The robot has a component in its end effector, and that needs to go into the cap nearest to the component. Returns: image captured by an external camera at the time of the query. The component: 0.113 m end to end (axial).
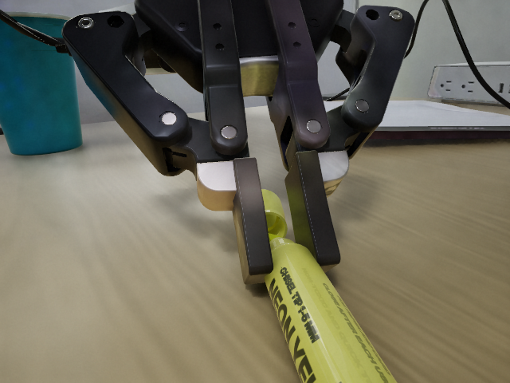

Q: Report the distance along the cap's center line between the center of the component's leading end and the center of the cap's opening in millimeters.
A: 6.0 mm
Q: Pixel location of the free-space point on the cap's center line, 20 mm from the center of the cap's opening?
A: (277, 254)
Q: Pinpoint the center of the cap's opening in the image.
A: (268, 230)
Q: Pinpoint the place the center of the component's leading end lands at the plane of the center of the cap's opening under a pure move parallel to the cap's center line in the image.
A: (268, 229)
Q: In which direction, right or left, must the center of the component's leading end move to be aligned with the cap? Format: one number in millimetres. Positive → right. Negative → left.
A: +0.1
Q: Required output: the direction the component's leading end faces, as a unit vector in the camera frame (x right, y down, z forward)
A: [-0.17, -0.32, 0.93]
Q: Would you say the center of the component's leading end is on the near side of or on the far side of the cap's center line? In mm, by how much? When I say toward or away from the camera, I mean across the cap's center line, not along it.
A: 0.1 mm to the near side
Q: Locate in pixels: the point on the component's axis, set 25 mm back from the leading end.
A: (287, 272)
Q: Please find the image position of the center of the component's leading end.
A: (270, 236)
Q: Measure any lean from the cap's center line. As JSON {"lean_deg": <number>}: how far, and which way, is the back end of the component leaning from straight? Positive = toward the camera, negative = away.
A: {"lean_deg": -2}
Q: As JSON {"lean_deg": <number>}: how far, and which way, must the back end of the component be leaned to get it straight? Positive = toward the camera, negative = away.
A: {"lean_deg": 2}
